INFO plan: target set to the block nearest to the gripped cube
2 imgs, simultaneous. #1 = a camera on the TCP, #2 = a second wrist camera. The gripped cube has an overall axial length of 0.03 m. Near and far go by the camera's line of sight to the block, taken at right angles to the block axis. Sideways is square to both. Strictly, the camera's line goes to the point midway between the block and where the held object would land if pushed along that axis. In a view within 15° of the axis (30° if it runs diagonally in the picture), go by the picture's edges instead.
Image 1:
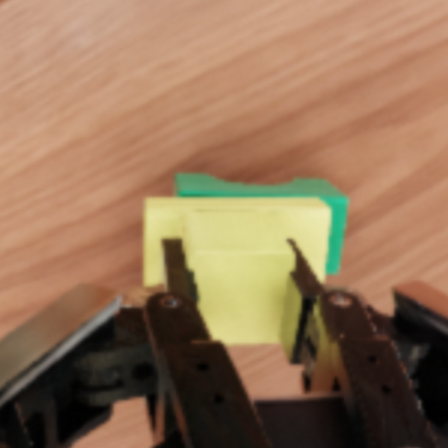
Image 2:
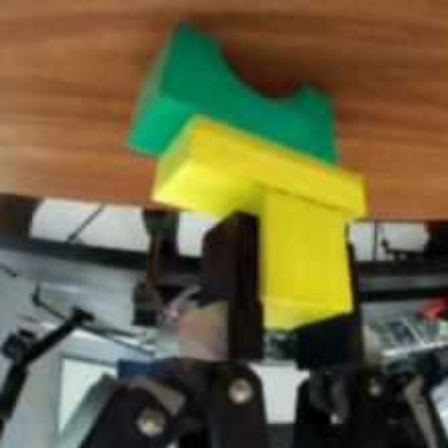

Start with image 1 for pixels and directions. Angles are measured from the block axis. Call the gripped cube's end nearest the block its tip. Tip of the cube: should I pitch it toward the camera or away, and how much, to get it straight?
Away, 4.9°
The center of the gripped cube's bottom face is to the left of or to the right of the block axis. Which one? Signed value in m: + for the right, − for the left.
-0.005
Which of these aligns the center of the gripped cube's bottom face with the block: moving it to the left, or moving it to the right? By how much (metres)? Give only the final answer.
Right, 0.005 m
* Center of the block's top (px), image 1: [238, 251]
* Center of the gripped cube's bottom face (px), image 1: [222, 253]
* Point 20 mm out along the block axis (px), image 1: [248, 275]
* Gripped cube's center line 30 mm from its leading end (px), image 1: [237, 301]
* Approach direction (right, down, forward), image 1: [0.07, -0.25, 0.96]
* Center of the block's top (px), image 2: [262, 210]
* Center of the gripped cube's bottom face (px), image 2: [276, 220]
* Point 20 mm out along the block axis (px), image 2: [260, 275]
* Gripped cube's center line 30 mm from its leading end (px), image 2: [279, 317]
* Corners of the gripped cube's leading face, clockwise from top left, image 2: [212, 225], [263, 185], [344, 212], [287, 245]
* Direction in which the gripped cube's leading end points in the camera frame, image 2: [-0.03, -0.79, 0.61]
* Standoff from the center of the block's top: 0.002 m
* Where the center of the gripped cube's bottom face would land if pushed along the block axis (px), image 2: [276, 214]
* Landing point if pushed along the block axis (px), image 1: [221, 251]
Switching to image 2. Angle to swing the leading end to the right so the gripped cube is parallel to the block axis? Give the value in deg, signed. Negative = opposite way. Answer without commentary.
1.6
